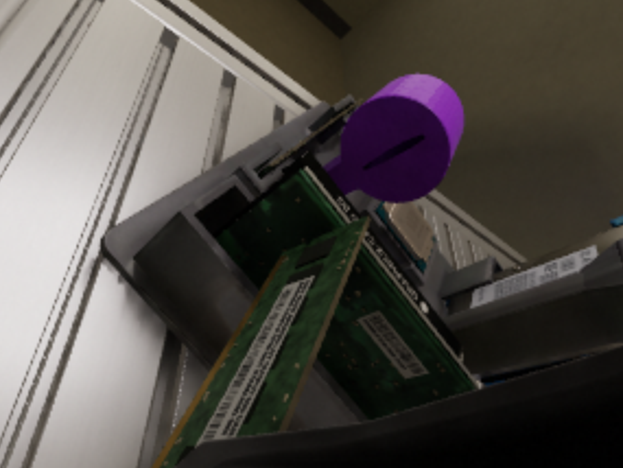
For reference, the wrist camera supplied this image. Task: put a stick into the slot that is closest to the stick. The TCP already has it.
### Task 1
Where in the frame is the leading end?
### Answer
(323, 237)
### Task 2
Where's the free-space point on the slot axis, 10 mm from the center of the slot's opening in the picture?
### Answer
(386, 160)
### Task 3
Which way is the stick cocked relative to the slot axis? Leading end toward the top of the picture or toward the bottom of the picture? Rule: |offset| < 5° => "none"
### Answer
Up
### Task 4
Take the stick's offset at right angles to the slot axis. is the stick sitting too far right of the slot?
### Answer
yes
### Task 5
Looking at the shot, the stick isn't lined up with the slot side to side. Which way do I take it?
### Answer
Left
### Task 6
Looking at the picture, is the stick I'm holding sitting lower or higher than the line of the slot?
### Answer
higher
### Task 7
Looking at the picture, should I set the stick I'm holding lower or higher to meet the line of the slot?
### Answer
lower
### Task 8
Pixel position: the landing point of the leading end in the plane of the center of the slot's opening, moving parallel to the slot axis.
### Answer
(399, 138)
